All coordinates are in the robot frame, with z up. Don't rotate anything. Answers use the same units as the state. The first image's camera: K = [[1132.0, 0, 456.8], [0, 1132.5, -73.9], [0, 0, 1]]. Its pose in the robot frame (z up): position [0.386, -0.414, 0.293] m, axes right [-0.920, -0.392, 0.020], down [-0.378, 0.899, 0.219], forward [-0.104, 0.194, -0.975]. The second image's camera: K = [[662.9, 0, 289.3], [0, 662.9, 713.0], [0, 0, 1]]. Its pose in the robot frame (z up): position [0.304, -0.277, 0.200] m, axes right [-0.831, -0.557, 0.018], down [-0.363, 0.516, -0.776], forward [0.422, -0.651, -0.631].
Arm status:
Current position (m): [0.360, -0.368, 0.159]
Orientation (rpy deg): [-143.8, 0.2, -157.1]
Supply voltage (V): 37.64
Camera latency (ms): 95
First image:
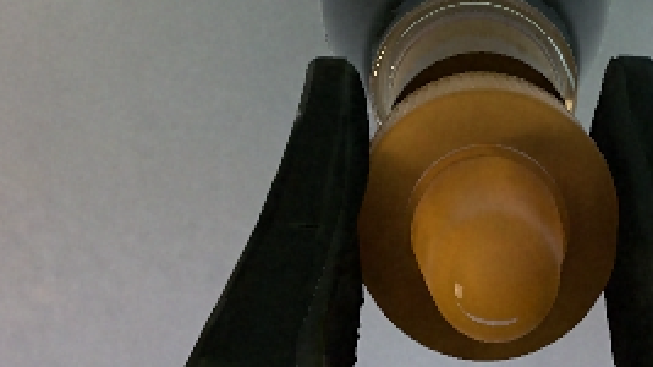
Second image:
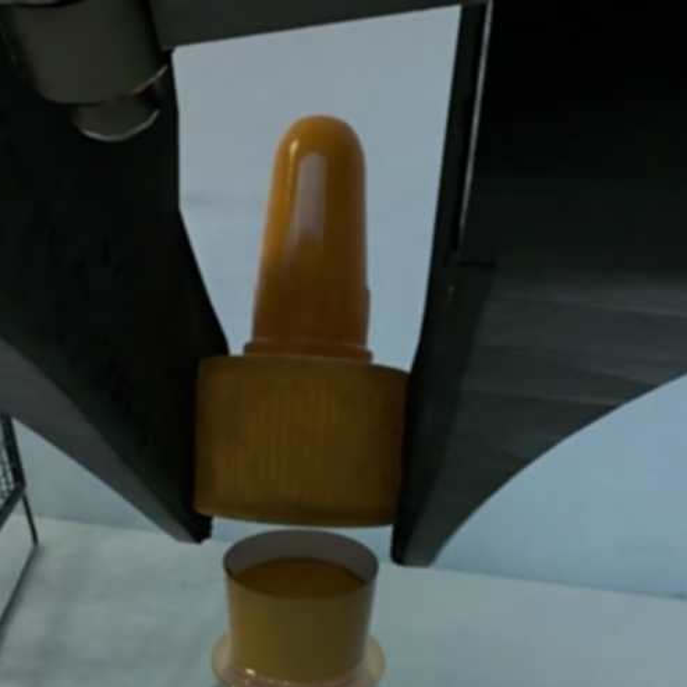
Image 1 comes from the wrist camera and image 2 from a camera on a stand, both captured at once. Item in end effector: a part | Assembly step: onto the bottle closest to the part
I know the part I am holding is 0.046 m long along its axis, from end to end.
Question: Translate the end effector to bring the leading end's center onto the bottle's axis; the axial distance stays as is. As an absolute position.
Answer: [0.361, -0.371, 0.159]
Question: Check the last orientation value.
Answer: [-143.8, 0.2, -157.1]
